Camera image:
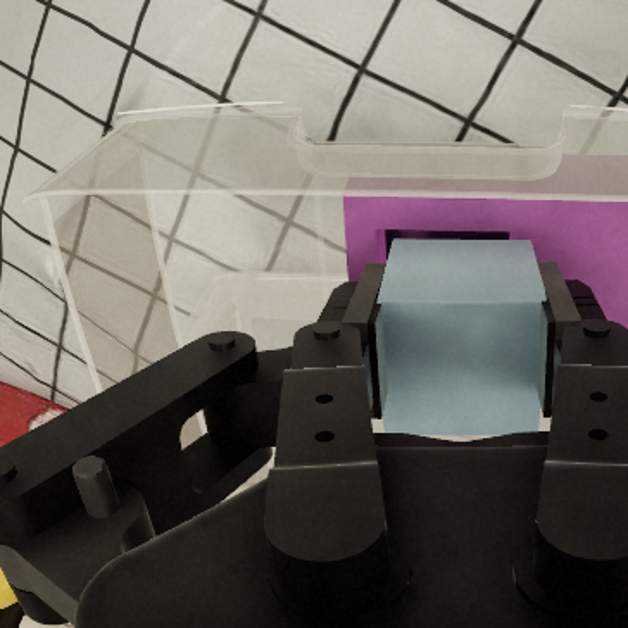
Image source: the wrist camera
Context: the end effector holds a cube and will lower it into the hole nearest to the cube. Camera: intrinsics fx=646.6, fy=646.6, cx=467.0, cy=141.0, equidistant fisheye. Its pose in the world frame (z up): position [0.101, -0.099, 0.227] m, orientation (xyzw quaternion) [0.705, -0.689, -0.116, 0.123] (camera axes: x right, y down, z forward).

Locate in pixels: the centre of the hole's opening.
[445, 290]
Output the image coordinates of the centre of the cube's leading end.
[461, 300]
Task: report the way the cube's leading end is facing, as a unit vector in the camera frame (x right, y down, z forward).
[-0.01, -0.22, 0.97]
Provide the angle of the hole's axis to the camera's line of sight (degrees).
33 degrees
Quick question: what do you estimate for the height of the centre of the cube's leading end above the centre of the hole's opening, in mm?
5.1 mm
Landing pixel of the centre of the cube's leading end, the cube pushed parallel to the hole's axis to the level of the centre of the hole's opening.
[461, 290]
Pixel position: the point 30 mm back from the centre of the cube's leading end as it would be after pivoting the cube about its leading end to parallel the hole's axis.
[461, 373]
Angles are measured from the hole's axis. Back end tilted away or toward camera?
toward
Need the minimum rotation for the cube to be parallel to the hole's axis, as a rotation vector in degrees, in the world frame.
[0, -7, 0]
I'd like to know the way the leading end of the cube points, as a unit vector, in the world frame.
[-0.11, 0.00, -0.99]
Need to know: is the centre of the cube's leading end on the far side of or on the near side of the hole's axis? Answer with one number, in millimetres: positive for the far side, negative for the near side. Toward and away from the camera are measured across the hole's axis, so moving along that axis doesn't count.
-0.4
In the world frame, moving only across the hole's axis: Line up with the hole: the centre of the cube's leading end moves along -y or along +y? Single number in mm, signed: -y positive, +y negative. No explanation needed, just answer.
-4.3
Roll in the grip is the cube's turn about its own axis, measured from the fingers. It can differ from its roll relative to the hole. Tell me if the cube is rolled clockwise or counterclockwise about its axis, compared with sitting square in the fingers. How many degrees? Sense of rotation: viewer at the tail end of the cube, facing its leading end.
Clockwise, 1 degree
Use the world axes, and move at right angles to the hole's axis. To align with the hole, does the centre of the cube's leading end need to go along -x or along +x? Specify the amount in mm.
-x, 0.3 mm
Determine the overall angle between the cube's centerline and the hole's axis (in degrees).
7 degrees
